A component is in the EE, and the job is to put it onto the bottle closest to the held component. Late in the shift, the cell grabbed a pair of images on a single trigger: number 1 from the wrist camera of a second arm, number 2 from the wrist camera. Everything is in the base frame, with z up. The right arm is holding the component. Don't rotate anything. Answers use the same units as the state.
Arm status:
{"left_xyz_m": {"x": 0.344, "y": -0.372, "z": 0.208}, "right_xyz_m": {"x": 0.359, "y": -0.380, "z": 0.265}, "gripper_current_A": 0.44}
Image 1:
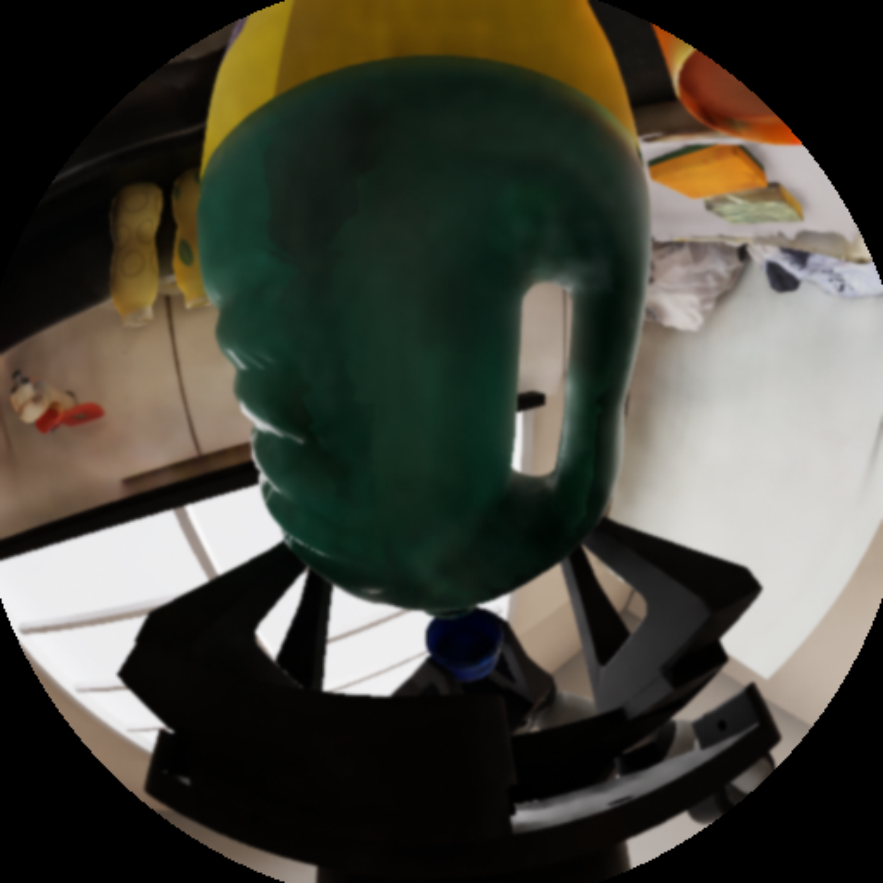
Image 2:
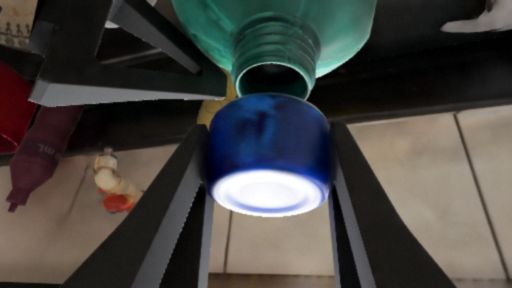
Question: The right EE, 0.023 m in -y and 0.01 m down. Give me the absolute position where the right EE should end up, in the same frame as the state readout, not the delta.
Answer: {"x": 0.359, "y": -0.403, "z": 0.255}
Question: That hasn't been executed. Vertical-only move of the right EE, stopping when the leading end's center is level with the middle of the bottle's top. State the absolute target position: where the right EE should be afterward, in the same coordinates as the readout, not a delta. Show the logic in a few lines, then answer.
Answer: Now at {"x": 0.359, "y": -0.380, "z": 0.265}
Move by {"x": 0.000, "y": 0.000, "z": -0.023}
x: 0.359 + 0.000 = 0.359
y: -0.380 + 0.000 = -0.380
z: 0.265 - 0.023 = 0.242
Answer: {"x": 0.359, "y": -0.380, "z": 0.242}
